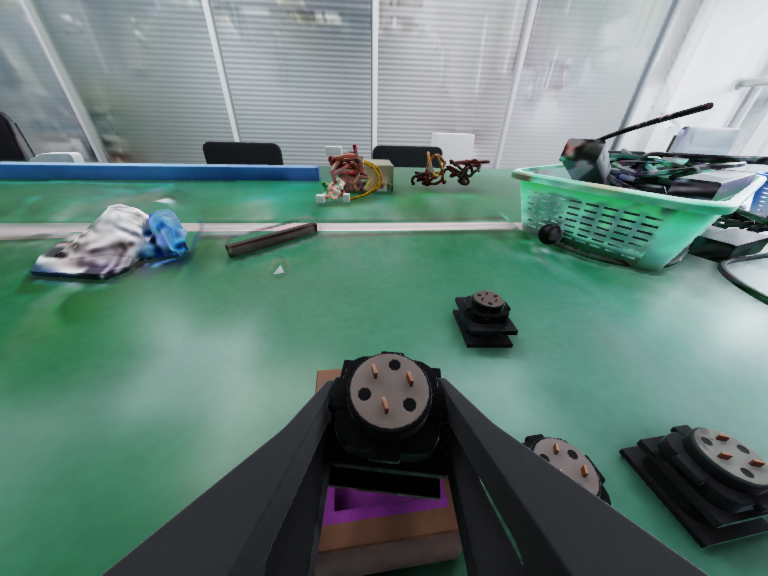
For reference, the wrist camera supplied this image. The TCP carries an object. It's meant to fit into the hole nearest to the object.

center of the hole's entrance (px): (379, 445)
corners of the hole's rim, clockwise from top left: (334, 405), (413, 398), (437, 496), (331, 511)
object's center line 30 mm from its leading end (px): (389, 395)
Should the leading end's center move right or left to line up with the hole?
left
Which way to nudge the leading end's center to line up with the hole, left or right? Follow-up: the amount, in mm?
left, 3 mm
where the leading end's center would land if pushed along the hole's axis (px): (385, 456)
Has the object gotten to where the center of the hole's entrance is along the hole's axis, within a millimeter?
no
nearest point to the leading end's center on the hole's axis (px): (380, 417)
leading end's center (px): (386, 428)
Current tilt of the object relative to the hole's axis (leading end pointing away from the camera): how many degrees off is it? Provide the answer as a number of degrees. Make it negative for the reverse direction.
10.4
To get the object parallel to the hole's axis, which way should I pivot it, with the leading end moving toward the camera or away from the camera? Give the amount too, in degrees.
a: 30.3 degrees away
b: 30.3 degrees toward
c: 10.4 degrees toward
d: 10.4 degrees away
c
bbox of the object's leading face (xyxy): [325, 376, 439, 500]
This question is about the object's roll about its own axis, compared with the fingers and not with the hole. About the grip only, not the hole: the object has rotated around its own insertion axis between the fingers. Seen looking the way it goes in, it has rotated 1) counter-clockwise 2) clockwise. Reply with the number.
2
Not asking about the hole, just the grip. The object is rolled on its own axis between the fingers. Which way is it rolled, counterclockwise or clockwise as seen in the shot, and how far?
Clockwise, 6.5°
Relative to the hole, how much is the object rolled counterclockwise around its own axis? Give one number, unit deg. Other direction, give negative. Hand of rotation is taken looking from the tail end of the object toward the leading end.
-12.6
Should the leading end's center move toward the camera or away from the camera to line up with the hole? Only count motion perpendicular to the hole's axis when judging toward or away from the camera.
away
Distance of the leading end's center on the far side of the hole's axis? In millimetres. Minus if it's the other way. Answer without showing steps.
-5
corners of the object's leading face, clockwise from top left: (348, 376), (433, 384), (439, 500), (325, 486)
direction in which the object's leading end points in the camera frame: [-0.02, 0.74, 0.67]
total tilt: 10.4 degrees
